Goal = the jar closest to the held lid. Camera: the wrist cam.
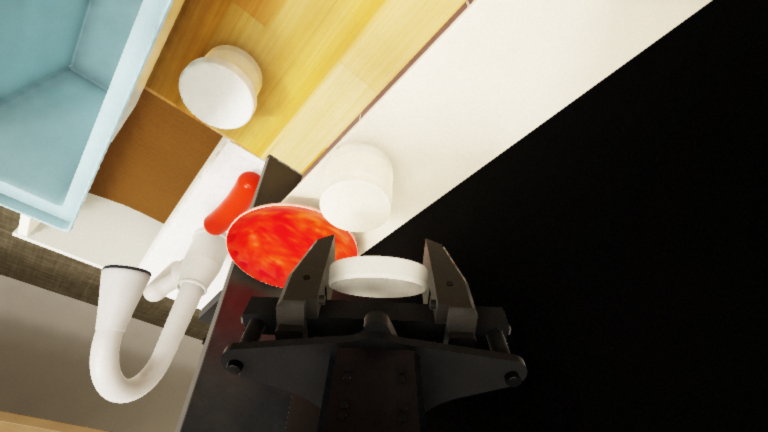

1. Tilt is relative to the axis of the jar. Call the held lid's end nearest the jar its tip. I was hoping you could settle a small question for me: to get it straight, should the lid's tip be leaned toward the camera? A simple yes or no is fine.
No
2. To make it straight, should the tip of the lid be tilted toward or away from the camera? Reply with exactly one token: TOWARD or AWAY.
AWAY
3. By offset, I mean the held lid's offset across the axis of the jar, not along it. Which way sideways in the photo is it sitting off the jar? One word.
right
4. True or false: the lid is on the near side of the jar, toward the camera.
True
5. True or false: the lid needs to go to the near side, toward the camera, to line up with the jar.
False
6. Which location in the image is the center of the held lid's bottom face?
[378, 269]
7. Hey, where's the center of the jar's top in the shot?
[355, 208]
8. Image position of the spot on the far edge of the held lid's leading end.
[375, 280]
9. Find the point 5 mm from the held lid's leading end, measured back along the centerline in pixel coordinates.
[378, 280]
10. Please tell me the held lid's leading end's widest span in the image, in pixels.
98 px
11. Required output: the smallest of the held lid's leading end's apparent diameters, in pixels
25 px
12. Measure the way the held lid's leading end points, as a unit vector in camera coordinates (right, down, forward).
[0.04, -0.92, 0.39]
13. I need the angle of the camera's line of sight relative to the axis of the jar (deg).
45°
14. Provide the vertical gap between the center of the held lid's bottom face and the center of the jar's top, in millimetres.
42 mm
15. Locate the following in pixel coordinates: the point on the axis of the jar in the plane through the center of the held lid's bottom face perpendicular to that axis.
[347, 272]
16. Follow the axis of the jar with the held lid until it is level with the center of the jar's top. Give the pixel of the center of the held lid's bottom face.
[381, 206]
